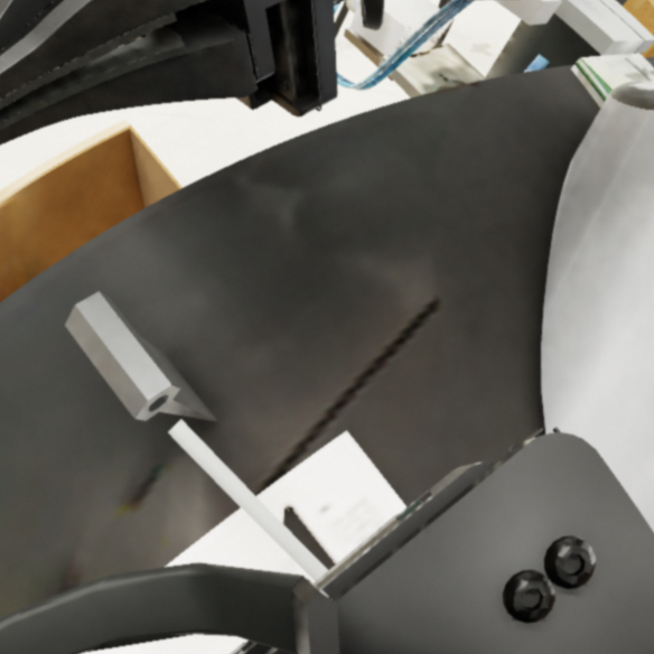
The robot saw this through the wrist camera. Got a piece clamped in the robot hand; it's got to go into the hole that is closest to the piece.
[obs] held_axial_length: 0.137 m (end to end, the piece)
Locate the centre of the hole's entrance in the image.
(158, 403)
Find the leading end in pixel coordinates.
(174, 425)
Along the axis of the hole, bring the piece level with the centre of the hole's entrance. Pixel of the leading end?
(157, 403)
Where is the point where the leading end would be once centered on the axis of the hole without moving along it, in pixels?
(175, 425)
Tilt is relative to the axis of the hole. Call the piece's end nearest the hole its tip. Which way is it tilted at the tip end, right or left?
left
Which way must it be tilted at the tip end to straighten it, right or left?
right
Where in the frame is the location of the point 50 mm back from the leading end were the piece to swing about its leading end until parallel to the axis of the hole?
(306, 588)
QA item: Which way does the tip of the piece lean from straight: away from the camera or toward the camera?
The tip leans 16° toward the camera.
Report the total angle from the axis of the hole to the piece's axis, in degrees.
17°
